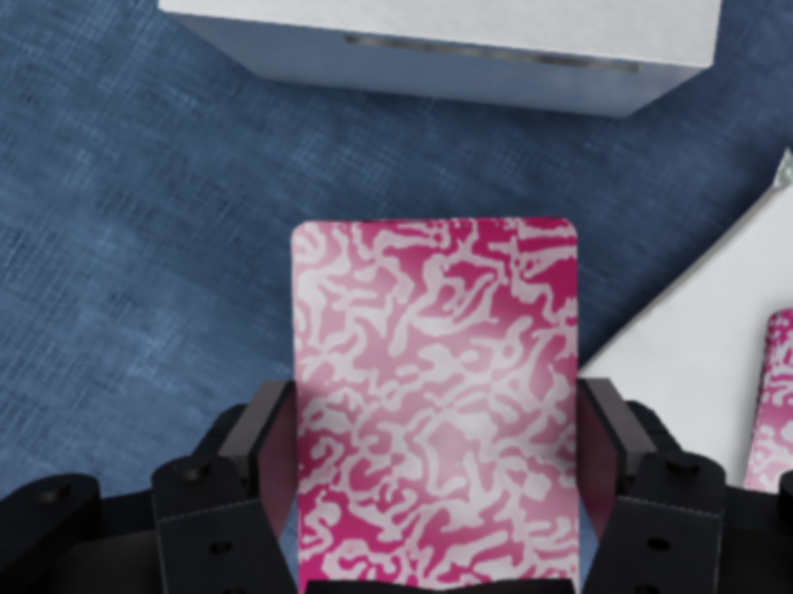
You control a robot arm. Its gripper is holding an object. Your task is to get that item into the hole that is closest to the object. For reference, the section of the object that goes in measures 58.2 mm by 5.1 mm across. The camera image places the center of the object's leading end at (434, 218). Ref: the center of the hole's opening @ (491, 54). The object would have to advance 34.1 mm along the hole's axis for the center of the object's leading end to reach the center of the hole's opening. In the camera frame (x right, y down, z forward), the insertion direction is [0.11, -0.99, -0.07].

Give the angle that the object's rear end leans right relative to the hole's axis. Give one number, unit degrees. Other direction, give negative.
7.1
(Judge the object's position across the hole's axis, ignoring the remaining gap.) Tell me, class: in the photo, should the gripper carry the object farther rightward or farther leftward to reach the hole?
It should carry it farther rightward.
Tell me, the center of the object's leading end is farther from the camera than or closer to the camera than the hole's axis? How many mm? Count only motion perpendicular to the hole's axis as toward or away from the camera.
closer, 0.7 mm
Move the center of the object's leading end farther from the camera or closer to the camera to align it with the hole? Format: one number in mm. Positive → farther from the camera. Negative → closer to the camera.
0.7
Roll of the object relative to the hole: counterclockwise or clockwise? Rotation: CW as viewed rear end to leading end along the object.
clockwise
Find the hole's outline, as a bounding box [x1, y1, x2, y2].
[341, 34, 645, 73]
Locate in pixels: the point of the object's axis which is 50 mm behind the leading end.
(436, 459)
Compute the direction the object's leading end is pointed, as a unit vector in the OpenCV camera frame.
[-0.01, -1.00, -0.06]
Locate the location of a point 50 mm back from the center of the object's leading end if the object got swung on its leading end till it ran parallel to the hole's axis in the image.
(406, 457)
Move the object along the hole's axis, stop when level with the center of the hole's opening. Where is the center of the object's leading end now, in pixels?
(453, 49)
